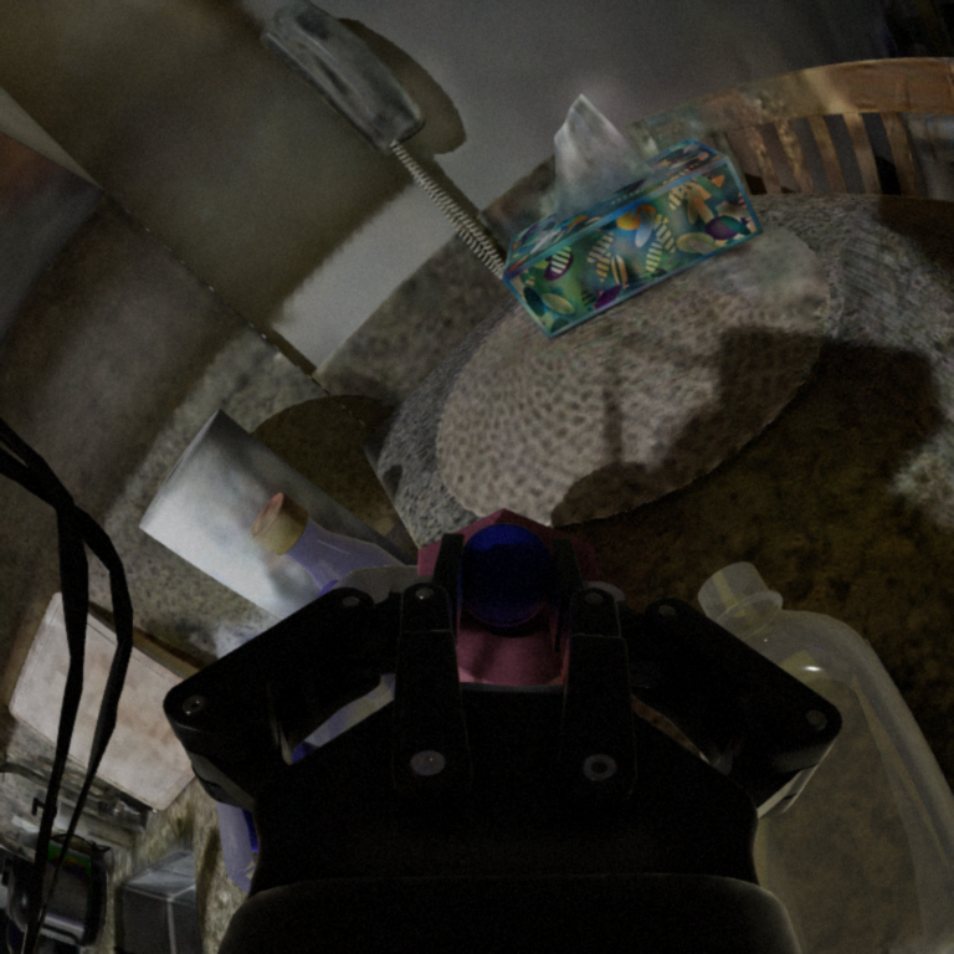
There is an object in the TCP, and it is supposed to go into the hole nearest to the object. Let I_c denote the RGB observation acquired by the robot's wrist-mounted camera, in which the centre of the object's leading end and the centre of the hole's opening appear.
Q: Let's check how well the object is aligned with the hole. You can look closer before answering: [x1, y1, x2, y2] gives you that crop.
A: [380, 490, 600, 710]
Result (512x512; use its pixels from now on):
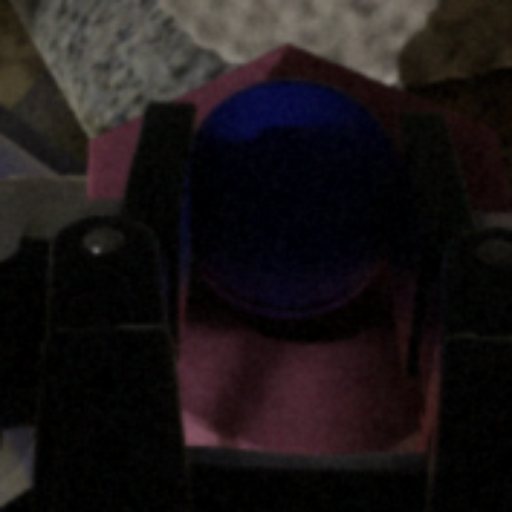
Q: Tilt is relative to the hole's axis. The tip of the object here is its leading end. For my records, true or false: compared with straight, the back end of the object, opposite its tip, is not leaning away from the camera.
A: True
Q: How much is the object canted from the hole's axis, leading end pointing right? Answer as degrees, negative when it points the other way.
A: 1
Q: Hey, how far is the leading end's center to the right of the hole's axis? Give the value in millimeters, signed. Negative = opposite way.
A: -4
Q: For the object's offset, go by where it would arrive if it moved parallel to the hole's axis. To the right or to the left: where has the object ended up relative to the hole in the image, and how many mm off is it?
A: To the left, 4 mm
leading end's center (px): (287, 225)
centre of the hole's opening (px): (308, 240)
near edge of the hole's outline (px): (288, 342)
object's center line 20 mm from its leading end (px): (294, 160)
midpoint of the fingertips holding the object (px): (290, 165)
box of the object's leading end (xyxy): [185, 138, 388, 318]
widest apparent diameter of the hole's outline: 223 px
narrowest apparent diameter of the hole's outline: 196 px
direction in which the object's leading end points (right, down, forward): [0.00, 0.64, 0.77]
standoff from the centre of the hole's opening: 5 mm
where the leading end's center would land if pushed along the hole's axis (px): (284, 239)
